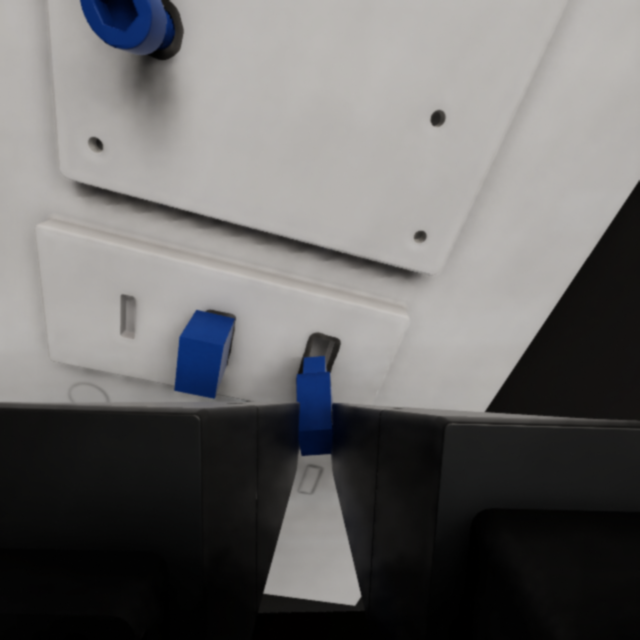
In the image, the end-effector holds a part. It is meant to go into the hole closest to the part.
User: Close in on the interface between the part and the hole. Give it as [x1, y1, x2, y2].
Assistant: [270, 300, 440, 470]
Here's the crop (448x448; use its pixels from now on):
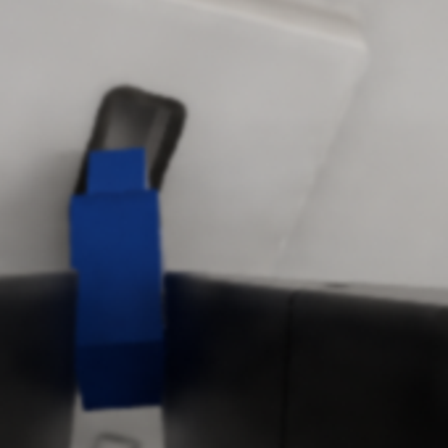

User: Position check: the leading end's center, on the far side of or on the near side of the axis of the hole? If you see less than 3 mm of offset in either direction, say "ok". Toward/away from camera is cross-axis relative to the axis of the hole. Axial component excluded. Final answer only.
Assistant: ok

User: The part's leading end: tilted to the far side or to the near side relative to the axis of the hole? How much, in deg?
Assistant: Near side, 1°

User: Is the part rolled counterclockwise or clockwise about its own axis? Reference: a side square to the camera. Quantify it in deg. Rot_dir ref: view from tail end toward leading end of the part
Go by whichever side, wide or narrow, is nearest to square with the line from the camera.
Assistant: Counterclockwise, 7°

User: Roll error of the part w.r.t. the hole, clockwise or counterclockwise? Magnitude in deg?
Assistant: Counterclockwise, 21°

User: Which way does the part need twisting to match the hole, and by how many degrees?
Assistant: Clockwise, 21°

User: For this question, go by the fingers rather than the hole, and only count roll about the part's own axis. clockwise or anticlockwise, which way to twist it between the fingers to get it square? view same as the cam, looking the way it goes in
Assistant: clockwise
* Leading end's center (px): (124, 208)
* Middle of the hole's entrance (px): (126, 163)
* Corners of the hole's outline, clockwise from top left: (118, 97), (174, 110), (133, 224), (81, 213)
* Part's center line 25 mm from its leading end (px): (122, 365)
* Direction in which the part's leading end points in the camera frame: [0.00, -0.51, 0.86]
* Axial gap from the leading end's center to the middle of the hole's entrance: 8.7 mm
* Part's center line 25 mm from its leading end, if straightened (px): (123, 362)
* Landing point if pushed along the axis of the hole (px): (124, 167)
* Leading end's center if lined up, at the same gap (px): (126, 205)
